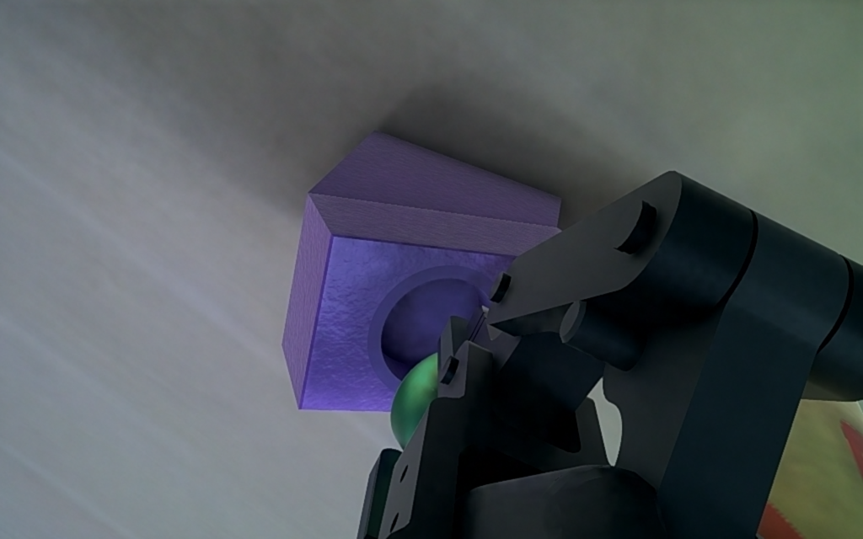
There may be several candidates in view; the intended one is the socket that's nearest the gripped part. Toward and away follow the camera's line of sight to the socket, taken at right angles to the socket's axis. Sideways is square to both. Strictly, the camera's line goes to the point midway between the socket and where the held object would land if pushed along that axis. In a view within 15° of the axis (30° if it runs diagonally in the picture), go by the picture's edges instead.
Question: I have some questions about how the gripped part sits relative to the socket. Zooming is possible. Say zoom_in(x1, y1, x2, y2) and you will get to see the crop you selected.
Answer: zoom_in(270, 200, 590, 520)
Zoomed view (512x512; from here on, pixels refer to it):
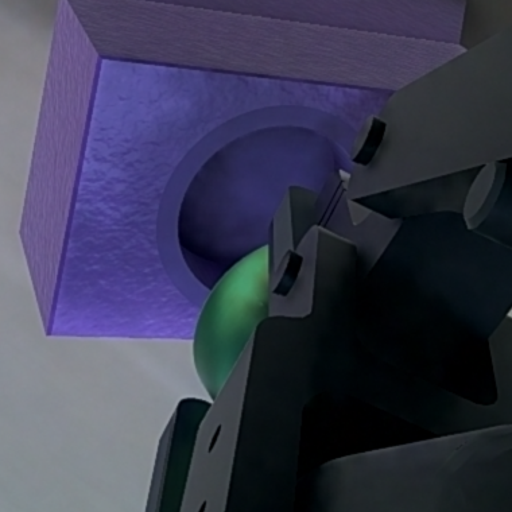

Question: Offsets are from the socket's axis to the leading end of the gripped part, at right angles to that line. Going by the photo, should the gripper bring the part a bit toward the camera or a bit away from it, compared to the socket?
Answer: A bit toward the camera, 1.1 mm.

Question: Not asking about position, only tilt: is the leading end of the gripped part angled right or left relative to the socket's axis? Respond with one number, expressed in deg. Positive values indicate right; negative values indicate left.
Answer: -4

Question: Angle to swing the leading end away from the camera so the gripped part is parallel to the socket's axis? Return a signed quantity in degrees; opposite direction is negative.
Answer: +4

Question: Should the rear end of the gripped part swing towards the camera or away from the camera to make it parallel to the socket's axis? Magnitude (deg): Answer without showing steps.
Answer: towards, 4°

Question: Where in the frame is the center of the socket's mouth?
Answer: (273, 216)

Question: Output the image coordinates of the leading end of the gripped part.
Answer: (286, 323)

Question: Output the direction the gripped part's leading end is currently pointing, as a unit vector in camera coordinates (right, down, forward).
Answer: [-0.39, -0.37, 0.84]

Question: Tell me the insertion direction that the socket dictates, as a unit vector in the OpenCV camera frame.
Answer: [-0.31, -0.36, 0.88]

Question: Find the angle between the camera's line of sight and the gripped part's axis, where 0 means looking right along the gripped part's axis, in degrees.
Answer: 41°

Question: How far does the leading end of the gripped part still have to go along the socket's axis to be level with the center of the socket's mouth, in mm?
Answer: 25.5 mm

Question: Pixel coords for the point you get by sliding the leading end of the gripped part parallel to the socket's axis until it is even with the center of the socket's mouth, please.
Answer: (238, 246)
